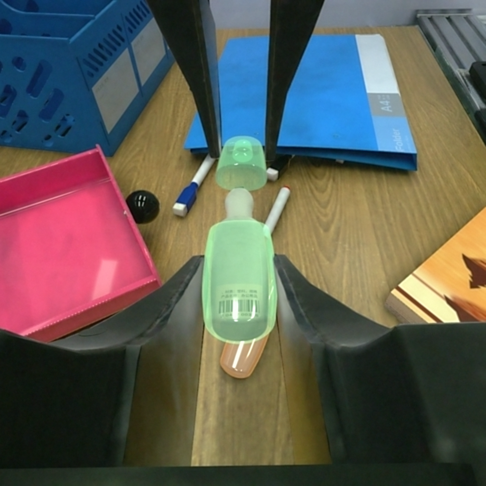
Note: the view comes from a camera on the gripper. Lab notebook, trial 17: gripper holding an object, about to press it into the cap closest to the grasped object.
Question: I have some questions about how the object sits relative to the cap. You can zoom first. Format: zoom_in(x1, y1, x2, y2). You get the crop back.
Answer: zoom_in(190, 150, 290, 250)
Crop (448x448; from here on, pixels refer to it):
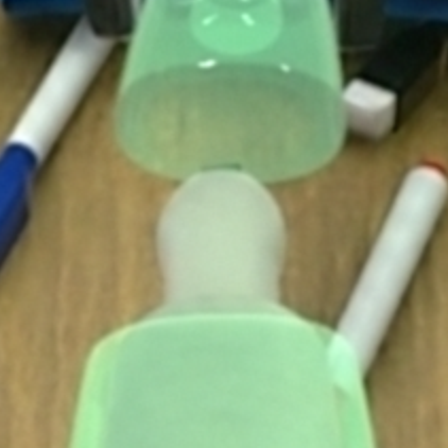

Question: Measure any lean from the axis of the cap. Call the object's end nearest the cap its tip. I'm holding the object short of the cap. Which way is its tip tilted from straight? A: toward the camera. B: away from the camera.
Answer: A

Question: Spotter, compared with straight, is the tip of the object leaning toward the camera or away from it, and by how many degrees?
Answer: Toward the camera, 4°

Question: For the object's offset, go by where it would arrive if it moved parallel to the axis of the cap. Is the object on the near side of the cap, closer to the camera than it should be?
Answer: No

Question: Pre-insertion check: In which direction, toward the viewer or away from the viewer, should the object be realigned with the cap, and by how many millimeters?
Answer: Toward the viewer, 2.1 mm

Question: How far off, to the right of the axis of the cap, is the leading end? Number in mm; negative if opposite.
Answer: -0.6

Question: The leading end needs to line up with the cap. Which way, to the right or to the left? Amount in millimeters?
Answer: right, 0.6 mm

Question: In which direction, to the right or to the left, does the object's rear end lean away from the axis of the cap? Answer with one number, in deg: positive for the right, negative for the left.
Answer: +2

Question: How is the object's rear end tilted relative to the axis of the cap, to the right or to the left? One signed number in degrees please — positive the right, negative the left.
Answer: +2

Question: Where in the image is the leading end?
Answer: [221, 165]

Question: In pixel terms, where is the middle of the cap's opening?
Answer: [229, 125]

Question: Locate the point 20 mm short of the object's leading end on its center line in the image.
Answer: [221, 282]

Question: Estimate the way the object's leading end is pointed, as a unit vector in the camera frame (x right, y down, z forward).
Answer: [-0.01, -0.68, 0.73]

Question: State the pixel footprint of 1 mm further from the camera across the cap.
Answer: 8.2

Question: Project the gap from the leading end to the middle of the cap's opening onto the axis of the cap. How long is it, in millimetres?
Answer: 4.8 mm

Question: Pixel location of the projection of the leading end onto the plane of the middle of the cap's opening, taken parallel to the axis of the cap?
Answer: [223, 142]
